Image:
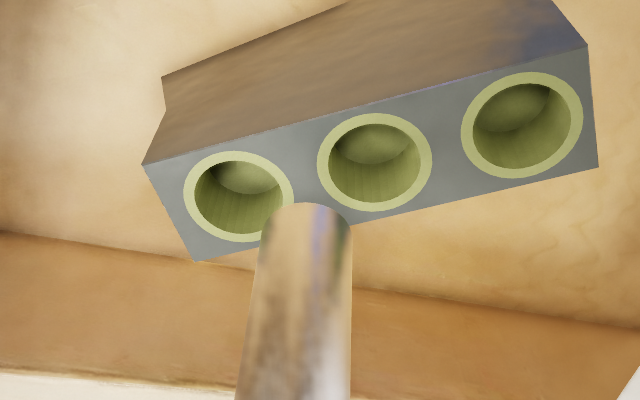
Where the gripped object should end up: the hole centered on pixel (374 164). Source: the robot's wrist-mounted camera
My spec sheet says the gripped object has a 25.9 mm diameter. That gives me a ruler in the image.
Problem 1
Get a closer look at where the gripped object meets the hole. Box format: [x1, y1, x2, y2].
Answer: [170, 10, 560, 400]
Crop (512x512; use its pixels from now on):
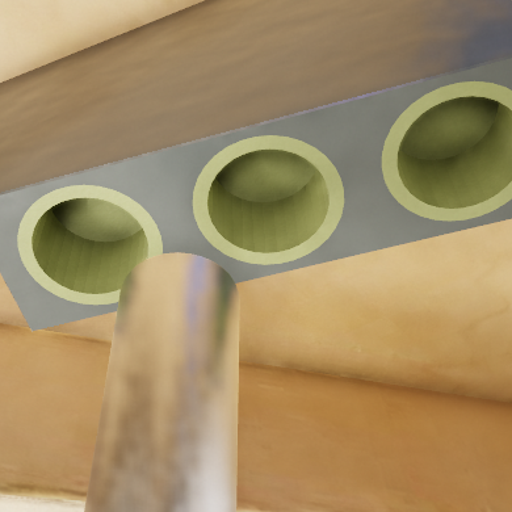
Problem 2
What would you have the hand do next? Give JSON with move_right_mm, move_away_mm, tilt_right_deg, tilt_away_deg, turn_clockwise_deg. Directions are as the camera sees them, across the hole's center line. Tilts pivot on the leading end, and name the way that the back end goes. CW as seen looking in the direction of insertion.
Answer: {"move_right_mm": 20.4, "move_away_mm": -3.8, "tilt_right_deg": 2, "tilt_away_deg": -6, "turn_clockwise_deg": 0}
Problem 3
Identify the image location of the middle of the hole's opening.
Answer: (268, 203)
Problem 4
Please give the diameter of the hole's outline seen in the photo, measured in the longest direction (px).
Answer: 122 px
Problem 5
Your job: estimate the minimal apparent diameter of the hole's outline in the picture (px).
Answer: 103 px
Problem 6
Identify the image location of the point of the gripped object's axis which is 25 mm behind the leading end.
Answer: (172, 381)
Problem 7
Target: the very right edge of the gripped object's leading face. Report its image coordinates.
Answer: (239, 293)
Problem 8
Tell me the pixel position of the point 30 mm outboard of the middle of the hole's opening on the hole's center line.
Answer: (274, 276)
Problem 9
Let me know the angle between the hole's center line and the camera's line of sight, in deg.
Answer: 32°
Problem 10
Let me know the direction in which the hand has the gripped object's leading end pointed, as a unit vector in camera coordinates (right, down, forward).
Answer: [0.05, -0.66, 0.75]
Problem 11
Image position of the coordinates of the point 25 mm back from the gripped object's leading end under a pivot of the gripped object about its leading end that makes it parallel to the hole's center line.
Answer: (175, 371)
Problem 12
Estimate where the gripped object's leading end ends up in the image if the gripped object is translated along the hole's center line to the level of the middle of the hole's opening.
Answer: (185, 217)
